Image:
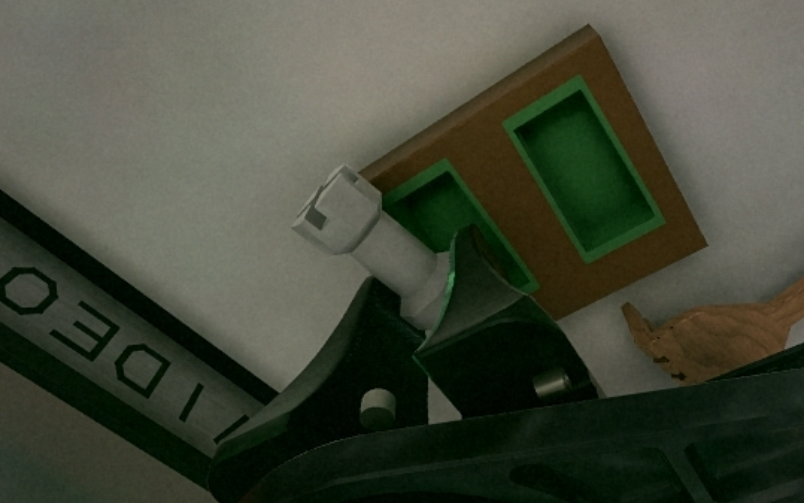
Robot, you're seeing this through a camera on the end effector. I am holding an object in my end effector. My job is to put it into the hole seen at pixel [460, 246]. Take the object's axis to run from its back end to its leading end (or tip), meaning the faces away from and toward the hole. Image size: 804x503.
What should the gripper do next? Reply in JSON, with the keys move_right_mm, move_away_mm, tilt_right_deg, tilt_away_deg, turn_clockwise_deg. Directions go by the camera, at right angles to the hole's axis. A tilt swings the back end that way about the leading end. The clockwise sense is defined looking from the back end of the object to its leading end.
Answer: {"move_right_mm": 21.5, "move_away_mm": 9.5, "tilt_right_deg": -1, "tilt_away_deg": -1, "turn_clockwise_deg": 13}

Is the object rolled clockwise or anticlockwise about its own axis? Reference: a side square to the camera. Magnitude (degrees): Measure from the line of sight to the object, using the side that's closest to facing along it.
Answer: Clockwise, 30°

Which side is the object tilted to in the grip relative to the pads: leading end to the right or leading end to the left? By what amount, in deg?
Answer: 0°

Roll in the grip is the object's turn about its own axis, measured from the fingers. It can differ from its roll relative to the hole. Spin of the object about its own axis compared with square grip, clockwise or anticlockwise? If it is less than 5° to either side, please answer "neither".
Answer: Anticlockwise

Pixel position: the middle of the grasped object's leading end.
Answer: (389, 229)

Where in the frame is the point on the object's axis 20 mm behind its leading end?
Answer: (381, 266)

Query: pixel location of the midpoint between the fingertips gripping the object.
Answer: (440, 280)

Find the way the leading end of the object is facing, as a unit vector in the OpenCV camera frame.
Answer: [0.01, -0.51, 0.86]

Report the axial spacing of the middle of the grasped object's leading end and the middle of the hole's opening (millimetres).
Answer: 13 mm

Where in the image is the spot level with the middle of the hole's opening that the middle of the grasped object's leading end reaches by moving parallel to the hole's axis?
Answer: (393, 210)

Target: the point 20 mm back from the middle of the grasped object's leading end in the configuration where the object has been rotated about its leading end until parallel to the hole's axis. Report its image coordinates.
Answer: (380, 266)
